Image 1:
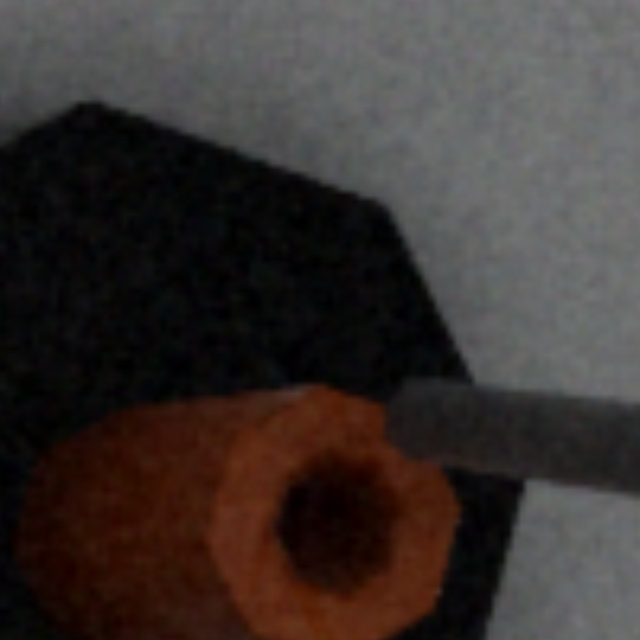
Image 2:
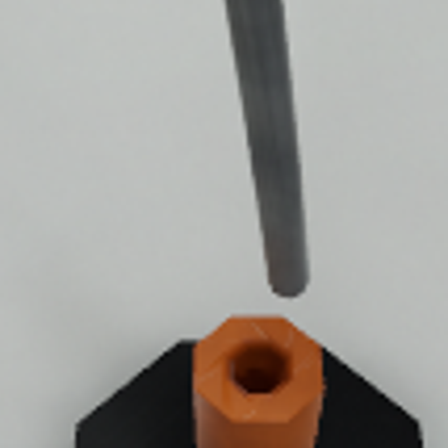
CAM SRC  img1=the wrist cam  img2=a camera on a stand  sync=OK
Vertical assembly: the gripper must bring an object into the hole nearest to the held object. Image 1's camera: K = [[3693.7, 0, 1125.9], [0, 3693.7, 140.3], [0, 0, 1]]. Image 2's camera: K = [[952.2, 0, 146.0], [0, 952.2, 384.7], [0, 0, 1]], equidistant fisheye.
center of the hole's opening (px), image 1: (335, 523)
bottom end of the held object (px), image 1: (414, 419)
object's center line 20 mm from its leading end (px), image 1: (512, 431)
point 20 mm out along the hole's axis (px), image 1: (449, 518)
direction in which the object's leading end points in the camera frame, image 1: [-0.51, 0.02, 0.86]
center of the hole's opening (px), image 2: (258, 366)
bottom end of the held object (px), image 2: (289, 287)
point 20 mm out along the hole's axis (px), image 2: (263, 285)
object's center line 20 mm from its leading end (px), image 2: (279, 198)
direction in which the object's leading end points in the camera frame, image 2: [0.19, 0.51, 0.84]
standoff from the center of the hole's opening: 12 mm
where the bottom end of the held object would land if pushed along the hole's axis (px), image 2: (285, 333)
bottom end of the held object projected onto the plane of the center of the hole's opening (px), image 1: (348, 425)
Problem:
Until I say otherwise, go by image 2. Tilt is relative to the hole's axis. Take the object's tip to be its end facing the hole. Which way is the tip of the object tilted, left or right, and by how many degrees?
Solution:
Right, 7 degrees
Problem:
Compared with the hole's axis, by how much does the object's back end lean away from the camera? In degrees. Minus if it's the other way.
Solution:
-3
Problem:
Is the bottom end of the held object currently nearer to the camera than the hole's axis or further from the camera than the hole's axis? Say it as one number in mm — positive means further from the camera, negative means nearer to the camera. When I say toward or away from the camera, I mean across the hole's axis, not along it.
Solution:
+7
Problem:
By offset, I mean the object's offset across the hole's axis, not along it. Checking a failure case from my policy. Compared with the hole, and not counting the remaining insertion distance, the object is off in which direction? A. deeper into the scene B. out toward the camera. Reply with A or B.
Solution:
A
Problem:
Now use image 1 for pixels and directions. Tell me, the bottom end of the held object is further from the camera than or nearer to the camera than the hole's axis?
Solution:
further
